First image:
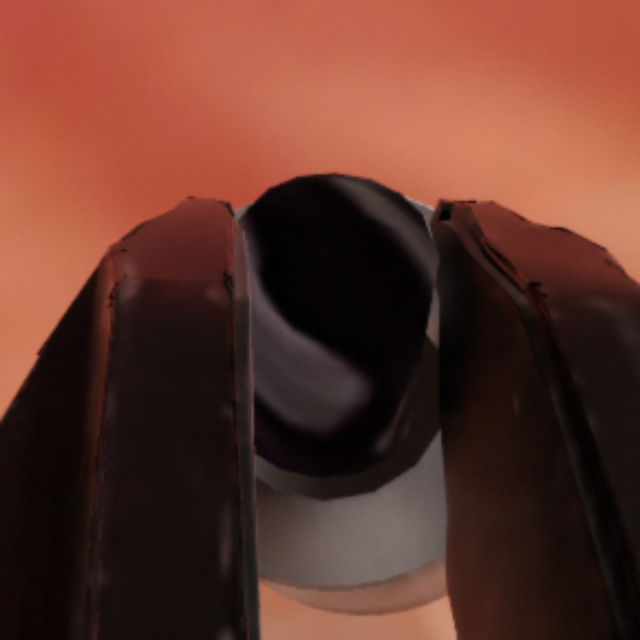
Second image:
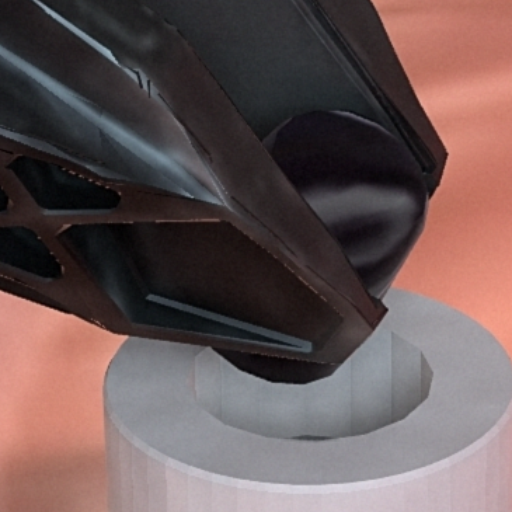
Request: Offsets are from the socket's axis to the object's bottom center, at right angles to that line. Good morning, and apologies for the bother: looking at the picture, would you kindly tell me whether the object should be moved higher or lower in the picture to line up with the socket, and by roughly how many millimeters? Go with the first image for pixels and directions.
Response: Higher, by 3.4 mm
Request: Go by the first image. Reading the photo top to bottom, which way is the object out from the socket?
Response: Toward the bottom
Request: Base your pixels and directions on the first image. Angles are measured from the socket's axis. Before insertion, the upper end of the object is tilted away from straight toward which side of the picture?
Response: Right
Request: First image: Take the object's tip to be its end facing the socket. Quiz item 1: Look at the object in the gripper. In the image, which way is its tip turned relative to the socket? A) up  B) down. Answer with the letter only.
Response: B
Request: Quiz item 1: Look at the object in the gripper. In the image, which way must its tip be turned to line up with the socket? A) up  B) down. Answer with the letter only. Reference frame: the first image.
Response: A
